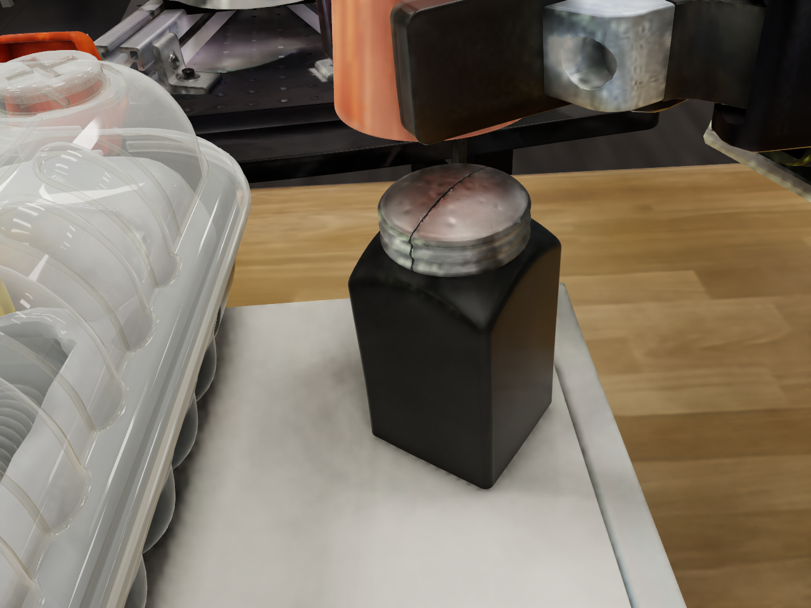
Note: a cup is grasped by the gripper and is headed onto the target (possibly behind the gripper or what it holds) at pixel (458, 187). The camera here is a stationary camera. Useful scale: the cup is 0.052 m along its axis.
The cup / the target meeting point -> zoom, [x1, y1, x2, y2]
[310, 0, 620, 310]
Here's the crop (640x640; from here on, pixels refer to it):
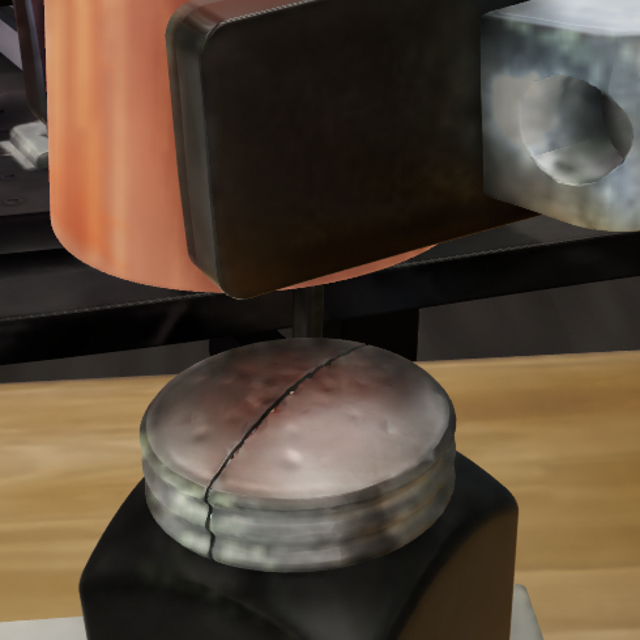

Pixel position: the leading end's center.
[264, 200]

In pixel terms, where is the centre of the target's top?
[307, 386]

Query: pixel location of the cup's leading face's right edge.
[483, 189]

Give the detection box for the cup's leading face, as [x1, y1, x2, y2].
[51, 120, 480, 300]

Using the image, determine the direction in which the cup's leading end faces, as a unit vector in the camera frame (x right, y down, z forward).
[0.07, 0.78, 0.63]

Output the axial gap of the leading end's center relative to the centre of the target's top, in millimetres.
15.8 mm

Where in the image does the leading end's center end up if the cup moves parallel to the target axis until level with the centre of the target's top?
[268, 350]

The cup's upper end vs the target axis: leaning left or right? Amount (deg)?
Left, 1 degree

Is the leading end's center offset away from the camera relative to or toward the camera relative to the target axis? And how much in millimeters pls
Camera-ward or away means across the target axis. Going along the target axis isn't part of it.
Away, 7.6 mm

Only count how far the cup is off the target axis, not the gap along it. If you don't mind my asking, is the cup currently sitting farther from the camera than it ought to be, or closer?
farther
